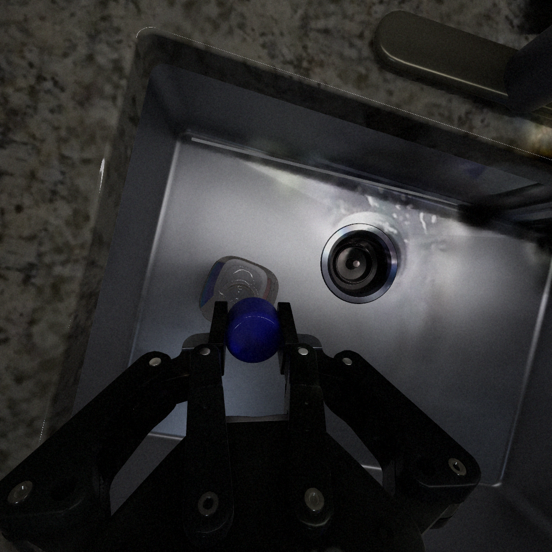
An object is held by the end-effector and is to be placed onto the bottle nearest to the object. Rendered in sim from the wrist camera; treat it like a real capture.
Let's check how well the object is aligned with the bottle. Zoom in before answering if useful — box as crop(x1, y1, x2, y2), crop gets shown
crop(220, 250, 330, 360)
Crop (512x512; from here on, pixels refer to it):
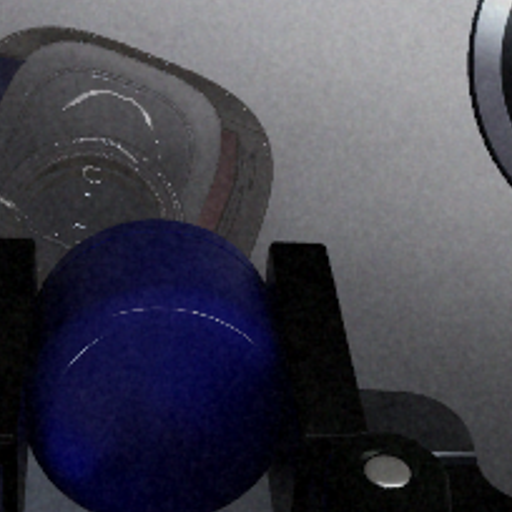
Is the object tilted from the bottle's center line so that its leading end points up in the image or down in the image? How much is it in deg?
15.1 deg up
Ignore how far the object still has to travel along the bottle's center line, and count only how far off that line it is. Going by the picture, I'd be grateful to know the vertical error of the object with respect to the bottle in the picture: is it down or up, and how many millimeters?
Down, 6.5 mm
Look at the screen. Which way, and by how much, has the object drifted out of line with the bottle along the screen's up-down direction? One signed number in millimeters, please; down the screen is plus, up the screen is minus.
+6.5 mm
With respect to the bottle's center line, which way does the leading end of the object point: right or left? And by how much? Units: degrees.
0.0 deg
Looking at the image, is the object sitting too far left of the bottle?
No
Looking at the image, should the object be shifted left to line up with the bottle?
Yes
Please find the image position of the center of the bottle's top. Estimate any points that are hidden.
x=86, y=248
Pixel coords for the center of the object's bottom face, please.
x=153, y=331
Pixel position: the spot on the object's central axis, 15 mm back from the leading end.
x=157, y=389
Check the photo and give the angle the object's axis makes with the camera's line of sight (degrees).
26.9
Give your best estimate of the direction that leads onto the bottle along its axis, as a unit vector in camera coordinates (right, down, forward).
[-0.12, -0.04, 0.99]
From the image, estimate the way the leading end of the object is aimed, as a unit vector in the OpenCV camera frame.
[-0.11, -0.30, 0.95]
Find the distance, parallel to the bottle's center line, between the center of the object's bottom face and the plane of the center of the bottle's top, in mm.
Unclear when looking along the axis: about 17 to 37 mm. A side view would help.
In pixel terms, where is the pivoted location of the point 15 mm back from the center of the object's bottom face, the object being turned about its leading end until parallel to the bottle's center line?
x=157, y=357
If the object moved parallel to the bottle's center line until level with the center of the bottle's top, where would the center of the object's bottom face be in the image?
x=146, y=290
